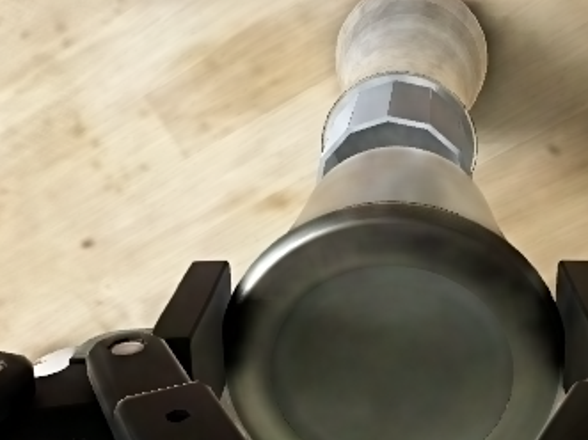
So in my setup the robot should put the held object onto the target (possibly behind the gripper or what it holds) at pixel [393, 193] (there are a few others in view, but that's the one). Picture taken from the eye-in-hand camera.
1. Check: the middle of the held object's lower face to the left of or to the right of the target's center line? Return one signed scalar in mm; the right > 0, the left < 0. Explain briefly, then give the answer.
Leading end at [397, 238], target at [393, 193]
Gap along the axis ≈ 21.3 mm
Pushed straight on, it lands at [400, 207]
Its miss has a component of 8.8 px to the right
Scale that way ≈ 3.75 px/mm
Offset = 8.8 / 3.75 = 2.3 mm
Final answer: +2.3
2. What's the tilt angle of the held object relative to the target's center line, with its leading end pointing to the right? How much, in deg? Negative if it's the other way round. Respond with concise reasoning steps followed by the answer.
Leading end at [397, 238]
50 mm back along its center line: [393, 340]
If it were straight, that would be at [386, 337]
The difference has a component of 6.7 px to the right
At about 5.08 px/mm, that's 6.7 / 5.08 = 1.3 mm
Its back end leans asin(1.3 / 50) = 1° that way, so its leading end points to the left
Final answer: -1
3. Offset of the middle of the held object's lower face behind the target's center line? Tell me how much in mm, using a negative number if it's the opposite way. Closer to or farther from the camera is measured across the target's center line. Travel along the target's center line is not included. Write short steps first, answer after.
Leading end at [397, 238], target at [393, 193]
Gap along the axis ≈ 21.3 mm
Pushed straight on, it lands at [400, 207]
Its miss has a component of 13.1 px away from the viewer
Scale that way ≈ 3.51 px/mm
Offset = 13.1 / 3.51 = 3.7 mm
Final answer: +3.7
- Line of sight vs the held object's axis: 24°
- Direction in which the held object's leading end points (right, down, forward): [0.02, -0.40, 0.91]
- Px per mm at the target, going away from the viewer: 3.5
